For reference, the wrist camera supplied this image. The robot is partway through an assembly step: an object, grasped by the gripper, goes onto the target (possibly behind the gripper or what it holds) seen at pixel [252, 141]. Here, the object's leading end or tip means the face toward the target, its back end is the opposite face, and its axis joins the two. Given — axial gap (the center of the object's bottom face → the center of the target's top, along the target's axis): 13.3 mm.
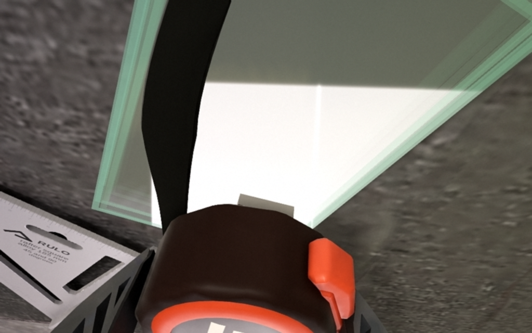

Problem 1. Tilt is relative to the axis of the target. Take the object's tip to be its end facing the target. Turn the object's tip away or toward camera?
toward
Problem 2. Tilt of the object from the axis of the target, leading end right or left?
right
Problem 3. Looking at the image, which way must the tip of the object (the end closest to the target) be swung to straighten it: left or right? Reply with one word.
left
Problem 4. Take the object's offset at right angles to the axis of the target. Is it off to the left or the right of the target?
left
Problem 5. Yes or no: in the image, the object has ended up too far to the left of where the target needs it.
Yes
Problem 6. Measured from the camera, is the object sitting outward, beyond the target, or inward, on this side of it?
Outward
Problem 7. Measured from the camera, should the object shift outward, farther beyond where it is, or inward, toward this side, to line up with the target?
Inward
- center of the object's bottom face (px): (219, 181)
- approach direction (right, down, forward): [0.09, -0.78, 0.62]
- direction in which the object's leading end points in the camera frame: [0.10, -0.70, 0.71]
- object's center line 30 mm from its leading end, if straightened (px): (200, 273)
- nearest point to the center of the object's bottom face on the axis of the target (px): (247, 173)
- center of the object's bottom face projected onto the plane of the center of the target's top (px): (226, 149)
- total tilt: 7.2 deg
